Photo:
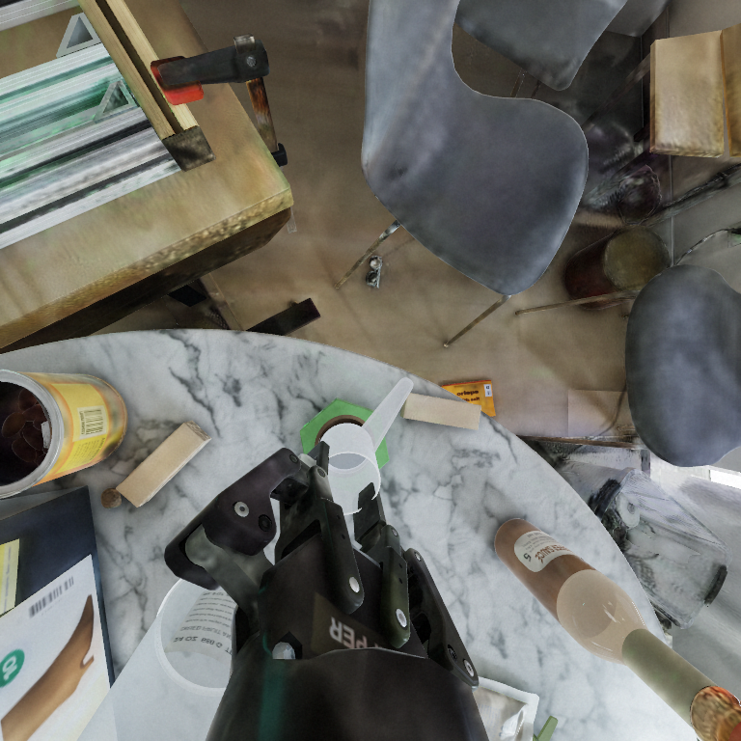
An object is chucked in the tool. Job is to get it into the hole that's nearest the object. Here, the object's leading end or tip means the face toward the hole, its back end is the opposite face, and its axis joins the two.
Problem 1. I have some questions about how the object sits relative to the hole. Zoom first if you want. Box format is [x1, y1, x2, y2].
[280, 370, 410, 500]
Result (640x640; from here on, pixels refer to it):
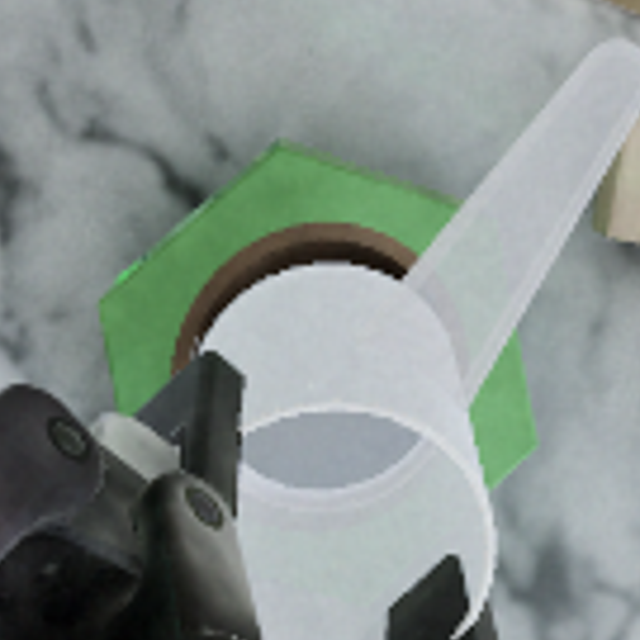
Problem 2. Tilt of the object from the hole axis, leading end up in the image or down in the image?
up
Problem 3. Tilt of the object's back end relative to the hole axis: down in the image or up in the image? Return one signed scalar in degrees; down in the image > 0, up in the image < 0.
16
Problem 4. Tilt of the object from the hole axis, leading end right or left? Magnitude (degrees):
1° right
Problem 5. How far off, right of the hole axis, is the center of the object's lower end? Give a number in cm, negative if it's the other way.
0.05
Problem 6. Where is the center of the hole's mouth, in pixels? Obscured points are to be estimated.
[321, 376]
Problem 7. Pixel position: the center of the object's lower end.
[325, 383]
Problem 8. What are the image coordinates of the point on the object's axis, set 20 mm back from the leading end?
[326, 448]
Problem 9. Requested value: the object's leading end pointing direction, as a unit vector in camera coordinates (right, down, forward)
[-0.09, -0.23, 0.97]
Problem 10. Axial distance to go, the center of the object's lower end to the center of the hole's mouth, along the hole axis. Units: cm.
Unclear from nearly end-on: about 0.20 to 2.80 cm. A look from the side would help.
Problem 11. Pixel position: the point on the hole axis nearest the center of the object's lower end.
[322, 385]
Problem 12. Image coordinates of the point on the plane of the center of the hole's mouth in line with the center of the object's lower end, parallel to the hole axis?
[324, 373]
